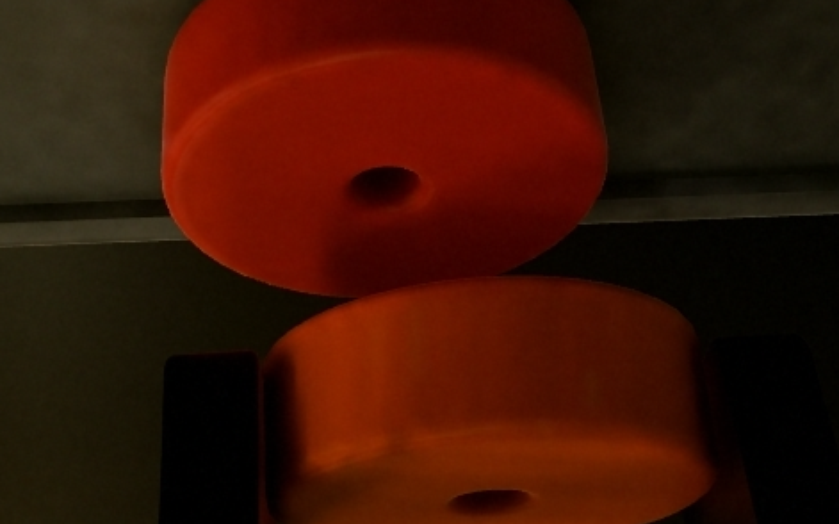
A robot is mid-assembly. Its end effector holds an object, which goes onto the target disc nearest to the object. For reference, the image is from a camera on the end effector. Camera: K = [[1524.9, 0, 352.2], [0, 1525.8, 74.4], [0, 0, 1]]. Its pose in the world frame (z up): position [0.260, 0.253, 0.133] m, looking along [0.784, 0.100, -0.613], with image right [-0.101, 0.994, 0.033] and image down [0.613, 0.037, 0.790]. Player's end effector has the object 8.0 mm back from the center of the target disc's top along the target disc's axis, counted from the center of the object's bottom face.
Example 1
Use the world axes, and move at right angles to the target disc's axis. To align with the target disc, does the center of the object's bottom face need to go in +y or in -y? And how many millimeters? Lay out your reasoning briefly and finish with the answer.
Move right ≈ -6.1 mm, along [-0.18, 0.98, 0.00]
Move away from the camera ≈ -11.6 mm, along [0.98, 0.18, 0.00]
y: -6.1 × 0.98 + -11.6 × 0.18 = -8.1 mm
Answer: -y, 8.1 mm

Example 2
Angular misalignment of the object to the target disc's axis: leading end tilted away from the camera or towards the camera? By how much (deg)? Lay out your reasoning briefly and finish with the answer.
Leading end at (477,355)
10 mm back along its center line: (489,482)
If it were straight, that would be at (488,476)
The difference has a component of 7.2 px away from the camera
At about 5.35 px/mm, that's 7.2 / 5.35 = 1.3 mm
Its tail end leans asin(1.3 / 10) = 7° that way, so its leading end points towards the camera
Answer: Towards, 7 degrees

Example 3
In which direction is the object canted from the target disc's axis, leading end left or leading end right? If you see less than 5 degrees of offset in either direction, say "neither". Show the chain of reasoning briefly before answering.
Leading end at (477,355)
10 mm back along its center line: (489,482)
If it were straight, that would be at (488,476)
The difference has a component of 0.8 px right
At about 13.4 px/mm, that's 0.8 / 13.4 = 0.1 mm
Its tail end leans asin(0.1 / 10) = 1° that way, so its leading end points left
Answer: neither

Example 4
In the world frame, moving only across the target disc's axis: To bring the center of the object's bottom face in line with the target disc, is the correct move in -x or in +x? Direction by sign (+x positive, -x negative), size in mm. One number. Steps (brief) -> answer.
Move right ≈ -6.1 mm, along [-0.18, 0.98, 0.00]
Move away from the camera ≈ -11.6 mm, along [0.98, 0.18, 0.00]
x: -6.1 × -0.18 + -11.6 × 0.98 = -10.3 mm
Answer: -10.3

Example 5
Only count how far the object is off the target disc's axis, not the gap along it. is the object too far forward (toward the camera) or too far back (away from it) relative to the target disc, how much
too far back, 11.6 mm

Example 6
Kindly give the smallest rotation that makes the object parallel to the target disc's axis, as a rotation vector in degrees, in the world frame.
[2, -8, 0]

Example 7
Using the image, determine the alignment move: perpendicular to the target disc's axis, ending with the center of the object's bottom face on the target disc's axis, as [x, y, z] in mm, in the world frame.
[-10.3, -8.1, 0.0]
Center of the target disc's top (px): (385,194)
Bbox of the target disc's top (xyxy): [162, 55, 610, 305]
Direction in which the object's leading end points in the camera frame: [-0.05, -0.86, 0.50]
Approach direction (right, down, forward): [-0.03, -0.79, 0.61]
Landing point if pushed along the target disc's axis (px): (469,266)
